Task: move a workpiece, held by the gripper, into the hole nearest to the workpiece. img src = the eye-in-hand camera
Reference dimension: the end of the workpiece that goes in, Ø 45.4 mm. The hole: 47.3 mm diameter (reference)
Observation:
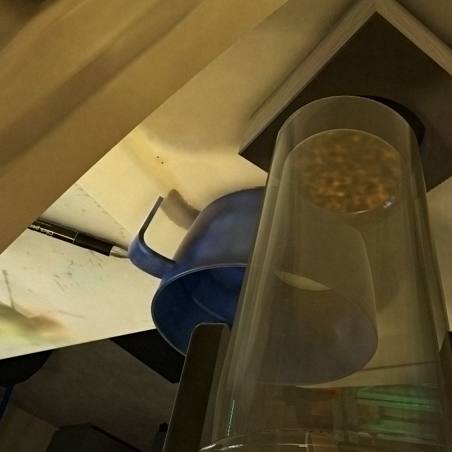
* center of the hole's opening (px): (362, 149)
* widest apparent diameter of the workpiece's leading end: 141 px
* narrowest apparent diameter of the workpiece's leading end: 107 px
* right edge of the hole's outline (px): (428, 151)
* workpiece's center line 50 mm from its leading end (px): (340, 290)
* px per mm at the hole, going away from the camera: 2.1
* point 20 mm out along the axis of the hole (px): (362, 187)
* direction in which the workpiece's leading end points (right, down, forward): [0.11, -0.61, 0.78]
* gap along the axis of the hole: 17.1 mm
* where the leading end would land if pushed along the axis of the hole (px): (346, 120)
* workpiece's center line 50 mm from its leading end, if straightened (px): (339, 290)

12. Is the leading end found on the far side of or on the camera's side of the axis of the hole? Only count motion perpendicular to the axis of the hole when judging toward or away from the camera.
camera's side

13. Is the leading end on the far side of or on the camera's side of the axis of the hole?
camera's side

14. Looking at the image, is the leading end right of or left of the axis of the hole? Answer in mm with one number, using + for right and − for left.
-5.8

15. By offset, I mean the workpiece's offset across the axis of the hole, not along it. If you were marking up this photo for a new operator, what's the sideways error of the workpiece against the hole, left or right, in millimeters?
Left, 5.8 mm
